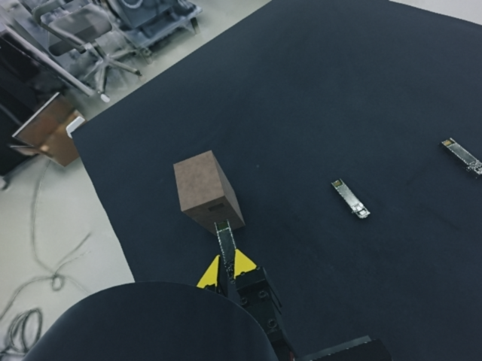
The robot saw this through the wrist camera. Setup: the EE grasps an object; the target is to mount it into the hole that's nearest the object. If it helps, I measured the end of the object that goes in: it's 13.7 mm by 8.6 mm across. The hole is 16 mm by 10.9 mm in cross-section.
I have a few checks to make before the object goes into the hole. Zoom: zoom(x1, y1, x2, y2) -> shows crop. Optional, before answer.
zoom(170, 170, 270, 270)
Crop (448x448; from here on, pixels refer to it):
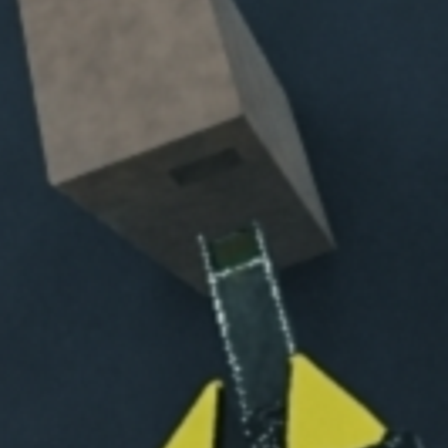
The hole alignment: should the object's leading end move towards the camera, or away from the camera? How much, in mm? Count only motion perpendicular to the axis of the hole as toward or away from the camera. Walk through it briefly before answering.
Leading end at [231, 230], hole at [207, 167]
Gap along the axis ≈ 12.9 mm
Pushed straight in, it lands at [217, 179]
Its miss has a component of 14.2 px away from the camera
Scale that way ≈ 1.8 px/mm
Offset = 14.2 / 1.8 = 7.9 mm
Answer: 7.9 mm towards
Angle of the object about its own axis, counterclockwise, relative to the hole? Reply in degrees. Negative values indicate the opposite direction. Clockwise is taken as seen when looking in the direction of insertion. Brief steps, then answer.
Across its leading end, its midline runs from [202, 241] to [260, 219]
Matched to the hole, that would run from [203, 241] to [260, 219]
So it's rolled about 1° clockwise
Answer: -1
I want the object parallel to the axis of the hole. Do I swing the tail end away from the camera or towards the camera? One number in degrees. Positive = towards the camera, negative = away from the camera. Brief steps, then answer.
If it were straight, the object would be seen about 70° from end-on
It's seen about 67° from end-on
Its tail end leans 70 - 67 = 3° towards the camera, so its leading end points away from the camera
Answer: -3
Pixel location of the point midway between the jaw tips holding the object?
[281, 421]
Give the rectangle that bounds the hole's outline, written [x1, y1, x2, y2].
[165, 146, 246, 187]
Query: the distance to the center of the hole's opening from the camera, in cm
21.2 cm
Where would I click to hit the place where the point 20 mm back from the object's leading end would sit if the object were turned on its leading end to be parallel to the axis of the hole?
[254, 316]
